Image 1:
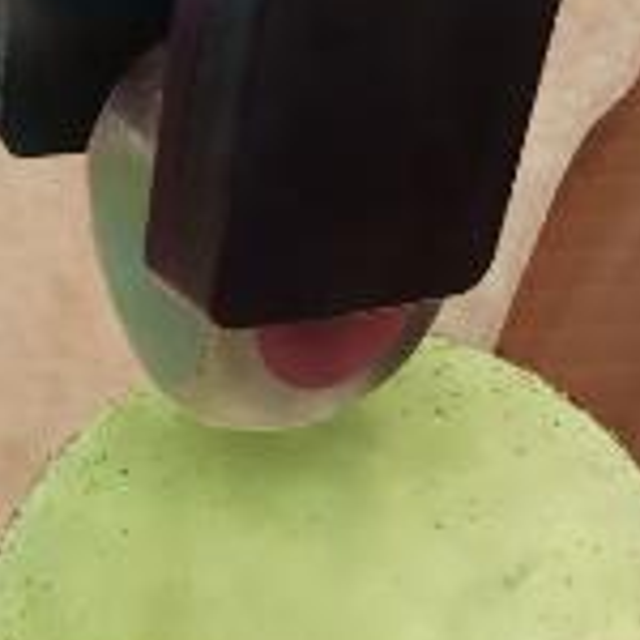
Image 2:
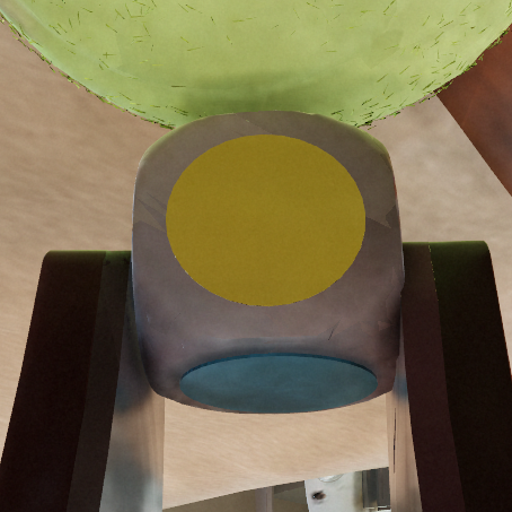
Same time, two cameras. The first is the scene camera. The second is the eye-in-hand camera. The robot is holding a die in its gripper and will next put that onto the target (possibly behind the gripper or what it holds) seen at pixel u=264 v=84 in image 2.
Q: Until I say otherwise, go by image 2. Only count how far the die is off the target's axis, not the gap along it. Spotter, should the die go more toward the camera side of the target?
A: Yes
